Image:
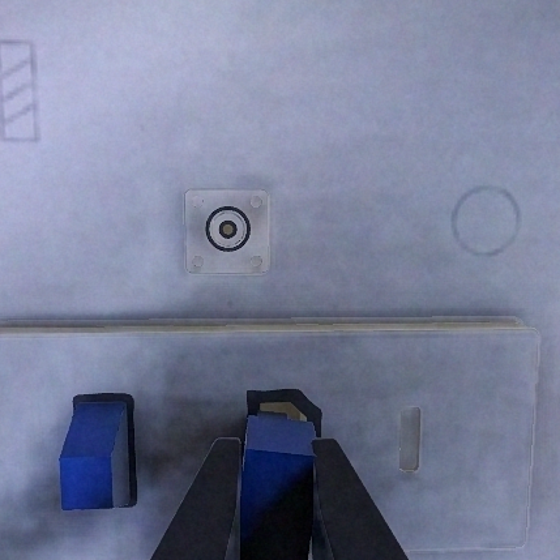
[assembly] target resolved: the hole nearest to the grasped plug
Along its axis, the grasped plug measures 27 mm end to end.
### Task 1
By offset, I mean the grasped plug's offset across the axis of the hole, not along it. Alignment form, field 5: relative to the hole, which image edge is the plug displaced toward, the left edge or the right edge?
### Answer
Left edge
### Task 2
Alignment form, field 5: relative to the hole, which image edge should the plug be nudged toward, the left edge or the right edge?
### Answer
Right edge
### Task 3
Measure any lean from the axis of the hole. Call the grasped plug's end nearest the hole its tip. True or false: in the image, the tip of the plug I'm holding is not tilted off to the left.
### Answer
True
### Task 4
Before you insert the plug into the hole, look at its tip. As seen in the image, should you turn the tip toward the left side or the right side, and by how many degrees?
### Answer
The left side, 5 degrees
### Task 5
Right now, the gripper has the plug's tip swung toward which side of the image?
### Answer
Right
